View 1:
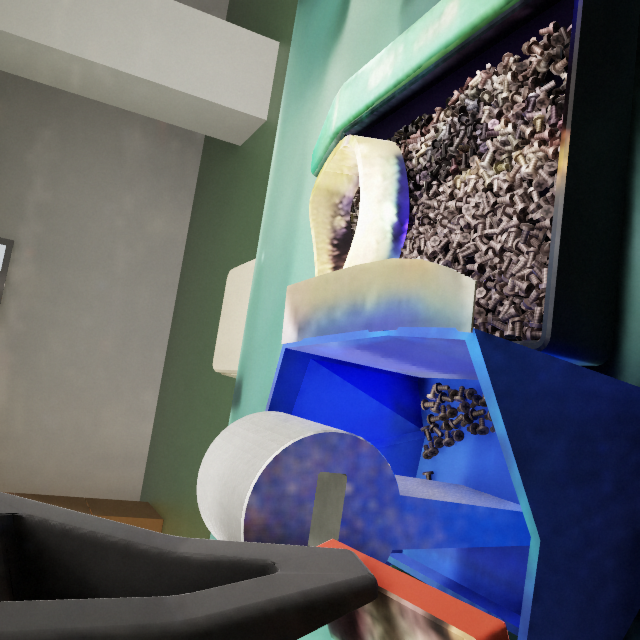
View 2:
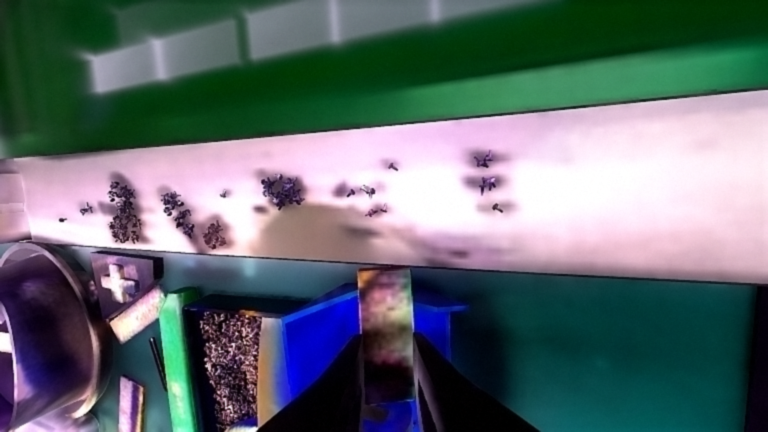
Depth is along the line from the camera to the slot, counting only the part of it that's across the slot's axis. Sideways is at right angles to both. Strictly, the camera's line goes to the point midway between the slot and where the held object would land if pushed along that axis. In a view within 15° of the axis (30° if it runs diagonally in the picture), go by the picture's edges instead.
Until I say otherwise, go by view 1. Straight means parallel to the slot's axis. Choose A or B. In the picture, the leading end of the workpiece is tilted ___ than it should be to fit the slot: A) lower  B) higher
A
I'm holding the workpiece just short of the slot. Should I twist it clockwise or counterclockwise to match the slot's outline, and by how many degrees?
Clockwise, 24 degrees.
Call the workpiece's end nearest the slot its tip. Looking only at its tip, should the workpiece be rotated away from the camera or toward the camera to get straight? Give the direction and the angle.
Away from the camera, 2°
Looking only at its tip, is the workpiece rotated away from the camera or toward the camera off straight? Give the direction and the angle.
Toward the camera, 2°
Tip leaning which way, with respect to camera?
Toward the camera.
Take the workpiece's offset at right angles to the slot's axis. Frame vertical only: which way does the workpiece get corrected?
Toward the top
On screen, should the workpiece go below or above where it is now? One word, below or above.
above
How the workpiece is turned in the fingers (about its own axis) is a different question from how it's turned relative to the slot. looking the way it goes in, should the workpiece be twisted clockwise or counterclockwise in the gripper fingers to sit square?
clockwise
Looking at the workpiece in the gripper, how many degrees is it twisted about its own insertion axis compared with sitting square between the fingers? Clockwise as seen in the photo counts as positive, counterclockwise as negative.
-6°
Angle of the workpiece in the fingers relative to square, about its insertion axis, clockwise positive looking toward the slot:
-6°
